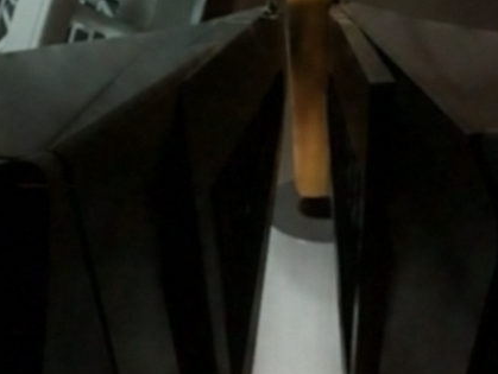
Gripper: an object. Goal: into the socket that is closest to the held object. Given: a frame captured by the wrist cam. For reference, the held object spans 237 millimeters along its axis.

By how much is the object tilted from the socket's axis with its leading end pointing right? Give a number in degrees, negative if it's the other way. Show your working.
Leading end at (312, 187)
30 mm back along its center line: (311, 64)
If it were straight, that would be at (320, 48)
The difference has a component of 8.1 px left
At about 5.41 px/mm, that's 8.1 / 5.41 = 1.5 mm
Its back end leans asin(1.5 / 30) = 3° that way, so its leading end points right
Answer: 3
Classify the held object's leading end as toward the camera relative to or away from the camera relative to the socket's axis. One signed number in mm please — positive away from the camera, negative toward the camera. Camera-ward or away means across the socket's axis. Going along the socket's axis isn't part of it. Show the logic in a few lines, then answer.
Leading end at (312, 187), socket at (320, 206)
Gap along the axis ≈ 10.2 mm
Pushed straight in, it lands at (310, 229)
Its miss has a component of 23.1 px toward the camera
Scale that way ≈ 2.55 px/mm
Offset = 23.1 / 2.55 = 9.1 mm
Answer: -9.1
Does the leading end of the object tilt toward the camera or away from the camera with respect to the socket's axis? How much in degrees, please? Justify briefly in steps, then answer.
If it were straight, the object would be seen about 60° from end-on
It's seen about 45° from end-on
Its back end leans 60 - 45 = 15° toward the camera, so its leading end points away from the camera
Answer: 15 degrees away
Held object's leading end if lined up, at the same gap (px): (322, 167)
